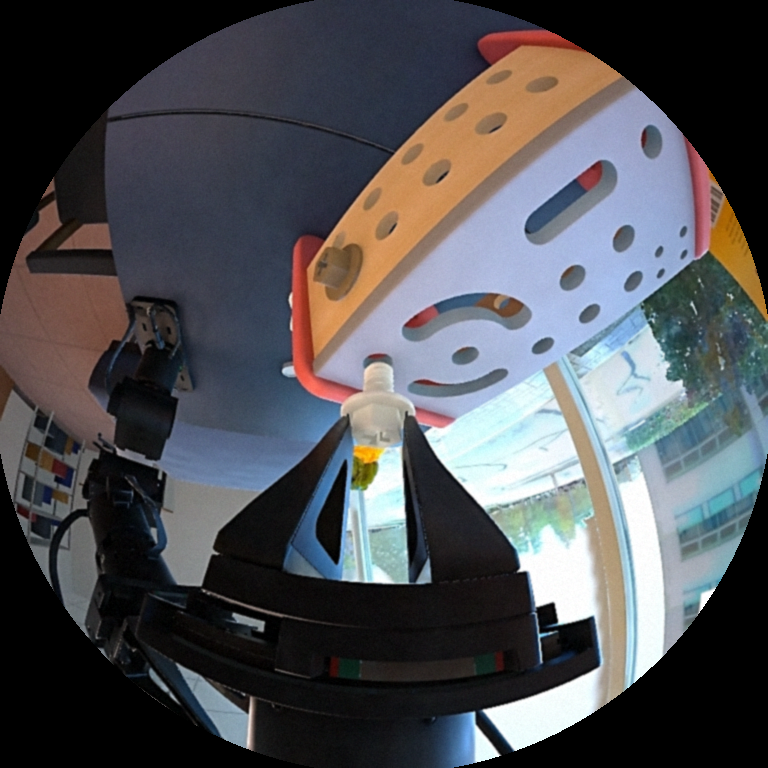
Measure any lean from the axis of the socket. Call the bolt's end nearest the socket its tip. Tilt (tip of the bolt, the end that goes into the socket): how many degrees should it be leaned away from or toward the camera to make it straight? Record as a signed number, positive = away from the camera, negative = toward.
-6°

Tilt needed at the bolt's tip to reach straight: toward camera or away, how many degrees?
Toward, 6°

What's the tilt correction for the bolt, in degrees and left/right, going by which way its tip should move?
6° left
